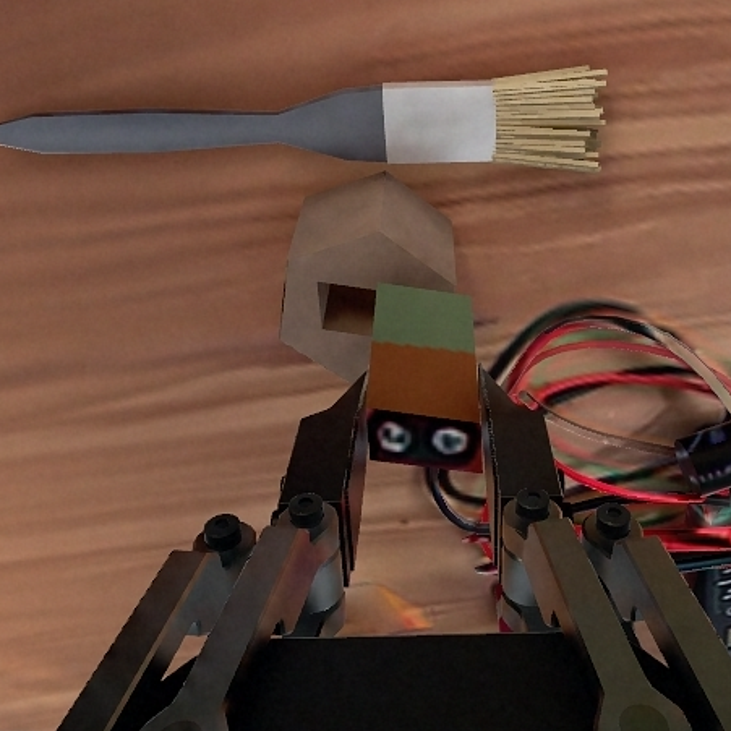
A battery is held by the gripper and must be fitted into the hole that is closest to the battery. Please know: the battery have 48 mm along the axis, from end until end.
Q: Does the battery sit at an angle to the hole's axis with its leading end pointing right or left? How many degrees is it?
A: 0°
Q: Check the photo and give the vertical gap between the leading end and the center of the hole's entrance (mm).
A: 12.8 mm
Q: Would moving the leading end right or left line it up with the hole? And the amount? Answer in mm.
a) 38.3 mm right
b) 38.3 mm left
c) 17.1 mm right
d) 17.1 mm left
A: d
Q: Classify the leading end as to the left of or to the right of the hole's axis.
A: right
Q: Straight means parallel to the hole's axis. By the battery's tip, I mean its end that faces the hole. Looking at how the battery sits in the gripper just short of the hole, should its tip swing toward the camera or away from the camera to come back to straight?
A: Its tip should swing 4° away from the camera.
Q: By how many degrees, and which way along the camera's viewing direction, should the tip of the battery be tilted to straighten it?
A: 4° away from the camera
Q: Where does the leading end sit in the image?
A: (426, 313)
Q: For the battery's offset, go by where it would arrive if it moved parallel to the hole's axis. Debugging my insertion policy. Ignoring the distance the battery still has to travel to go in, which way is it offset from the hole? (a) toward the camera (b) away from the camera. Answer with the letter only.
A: a
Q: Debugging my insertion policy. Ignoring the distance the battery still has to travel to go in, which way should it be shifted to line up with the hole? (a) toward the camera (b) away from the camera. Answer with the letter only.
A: b
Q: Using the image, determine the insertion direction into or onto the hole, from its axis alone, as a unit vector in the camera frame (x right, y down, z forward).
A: [-0.05, -0.52, 0.85]
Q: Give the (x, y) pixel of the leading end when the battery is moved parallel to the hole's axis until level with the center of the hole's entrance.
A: (426, 288)
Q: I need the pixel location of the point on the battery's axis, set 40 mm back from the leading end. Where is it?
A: (426, 417)
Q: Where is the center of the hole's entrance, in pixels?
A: (366, 313)
